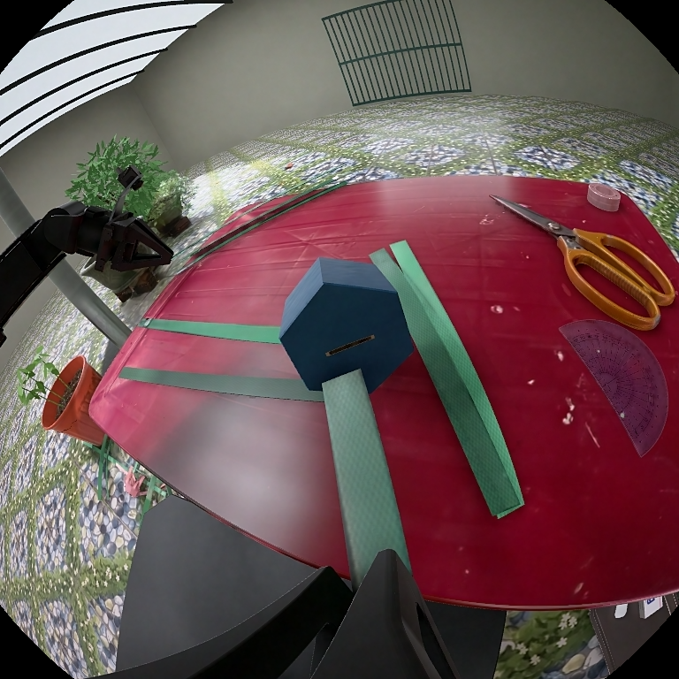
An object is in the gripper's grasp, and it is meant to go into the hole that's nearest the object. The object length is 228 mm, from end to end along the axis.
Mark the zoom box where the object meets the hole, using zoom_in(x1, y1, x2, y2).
zoom_in(230, 330, 450, 550)
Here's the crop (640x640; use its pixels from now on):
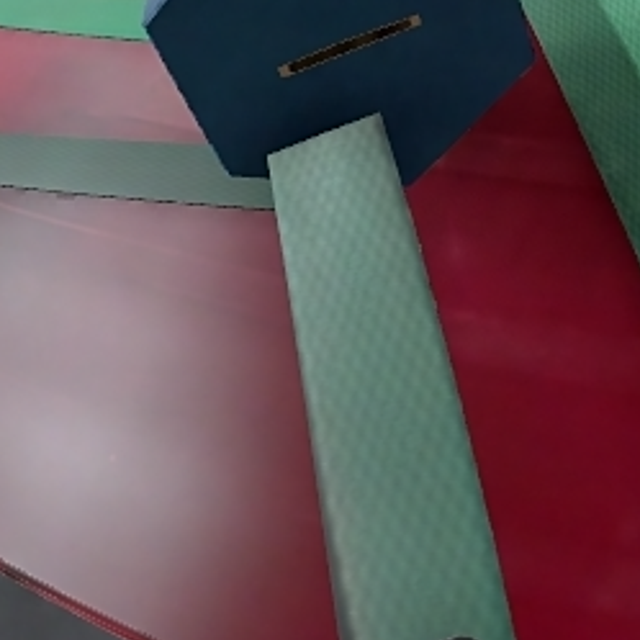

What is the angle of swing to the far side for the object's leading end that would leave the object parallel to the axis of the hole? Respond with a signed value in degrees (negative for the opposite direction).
12.0

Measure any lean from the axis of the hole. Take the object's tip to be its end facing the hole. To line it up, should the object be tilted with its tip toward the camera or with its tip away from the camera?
Tilt it 12.0° with its tip away from the camera.

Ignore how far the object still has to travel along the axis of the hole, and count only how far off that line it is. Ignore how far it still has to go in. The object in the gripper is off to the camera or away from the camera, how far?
Away from the camera, 8.8 mm.

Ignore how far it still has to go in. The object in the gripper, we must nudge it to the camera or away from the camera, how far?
To the camera, 8.8 mm.
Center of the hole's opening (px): (349, 45)
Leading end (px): (323, 132)
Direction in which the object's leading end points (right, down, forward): [-0.12, -0.65, 0.75]
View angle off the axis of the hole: 30.9 deg
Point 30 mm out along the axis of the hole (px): (385, 191)
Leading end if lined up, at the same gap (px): (354, 68)
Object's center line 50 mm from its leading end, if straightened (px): (381, 459)
